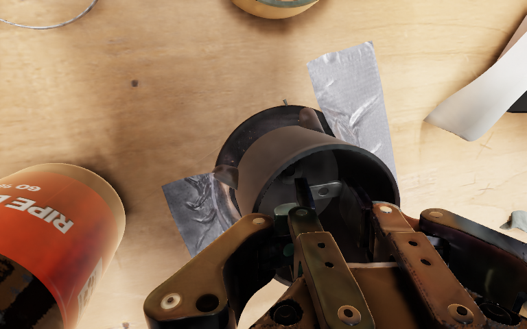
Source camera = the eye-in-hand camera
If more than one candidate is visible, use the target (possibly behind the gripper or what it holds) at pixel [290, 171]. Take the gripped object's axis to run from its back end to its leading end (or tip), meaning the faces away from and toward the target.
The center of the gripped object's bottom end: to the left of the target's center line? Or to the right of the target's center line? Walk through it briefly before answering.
Leading end at (322, 189), target at (290, 171)
Gap along the axis ≈ 33.8 mm
Pushed straight on, it lands at (303, 173)
Its miss has a component of 12.7 px to the right
Scale that way ≈ 1.39 px/mm
Offset = 12.7 / 1.39 = 9.1 mm
Answer: right
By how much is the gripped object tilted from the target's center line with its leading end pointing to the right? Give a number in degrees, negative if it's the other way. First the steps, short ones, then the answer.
Leading end at (322, 189)
10 mm back along its center line: (325, 199)
If it were straight, that would be at (329, 194)
The difference has a component of 3.5 px to the left
At about 1.71 px/mm, that's 3.5 / 1.71 = 2.0 mm
Its back end leans asin(2.0 / 10) = 12° that way, so its leading end points to the right
Answer: +12
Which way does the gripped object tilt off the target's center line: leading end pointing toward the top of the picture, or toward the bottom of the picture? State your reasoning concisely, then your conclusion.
Leading end at (322, 189)
10 mm back along its center line: (325, 199)
If it were straight, that would be at (329, 194)
The difference has a component of 4.1 px toward the bottom of the picture
At about 1.71 px/mm, that's 4.1 / 1.71 = 2.4 mm
Its back end leans asin(2.4 / 10) = 14° that way, so its leading end points toward the top of the picture
Answer: up
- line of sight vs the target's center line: 23°
